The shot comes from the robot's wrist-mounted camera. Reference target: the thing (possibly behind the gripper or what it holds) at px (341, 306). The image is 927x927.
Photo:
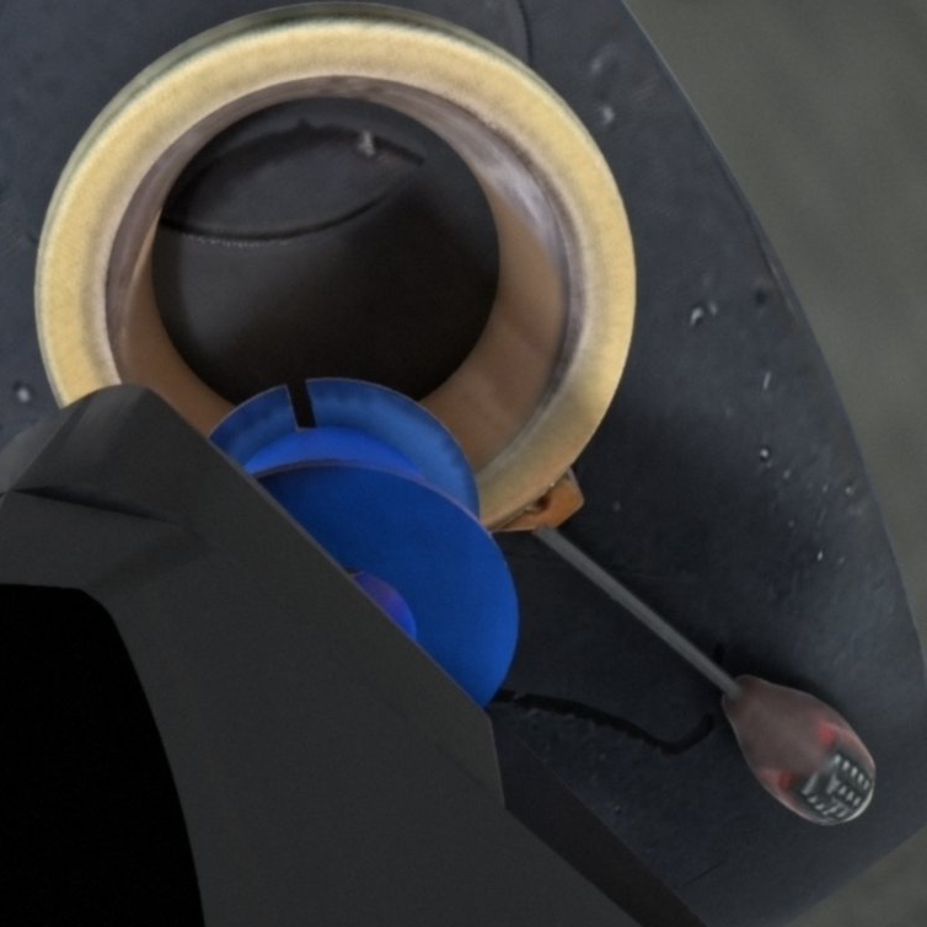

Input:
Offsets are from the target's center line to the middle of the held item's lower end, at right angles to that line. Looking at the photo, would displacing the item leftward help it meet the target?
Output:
No
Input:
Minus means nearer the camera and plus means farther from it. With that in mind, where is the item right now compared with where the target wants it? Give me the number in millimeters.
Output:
+33 mm
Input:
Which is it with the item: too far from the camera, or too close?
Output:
Too far from the camera, 33 mm.
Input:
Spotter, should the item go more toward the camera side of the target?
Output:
Yes
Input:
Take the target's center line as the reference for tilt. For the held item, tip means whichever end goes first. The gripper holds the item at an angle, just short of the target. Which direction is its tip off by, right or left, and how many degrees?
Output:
Right, 3 degrees
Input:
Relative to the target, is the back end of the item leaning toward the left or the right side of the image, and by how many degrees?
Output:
Toward the left side, 3 degrees
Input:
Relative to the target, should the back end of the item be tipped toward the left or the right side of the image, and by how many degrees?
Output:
Toward the right side, 3 degrees
